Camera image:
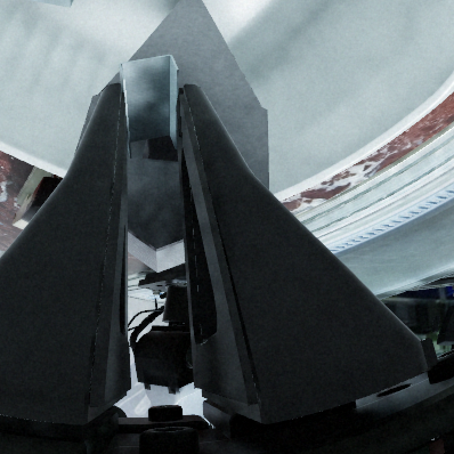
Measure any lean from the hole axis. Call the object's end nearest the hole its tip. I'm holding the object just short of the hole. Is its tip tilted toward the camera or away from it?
Toward the camera.

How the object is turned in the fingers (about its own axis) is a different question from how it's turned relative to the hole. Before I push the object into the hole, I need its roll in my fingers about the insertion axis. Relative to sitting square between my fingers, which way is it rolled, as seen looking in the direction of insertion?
Counterclockwise

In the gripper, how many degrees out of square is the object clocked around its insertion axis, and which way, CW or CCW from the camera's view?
11° CCW

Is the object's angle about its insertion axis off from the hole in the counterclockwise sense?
Yes.

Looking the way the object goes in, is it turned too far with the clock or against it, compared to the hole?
Against it

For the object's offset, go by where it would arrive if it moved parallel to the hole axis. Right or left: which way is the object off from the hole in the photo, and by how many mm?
Left, 6.0 mm

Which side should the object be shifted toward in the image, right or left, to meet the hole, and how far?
Right, 6.0 mm

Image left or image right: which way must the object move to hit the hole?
Image right
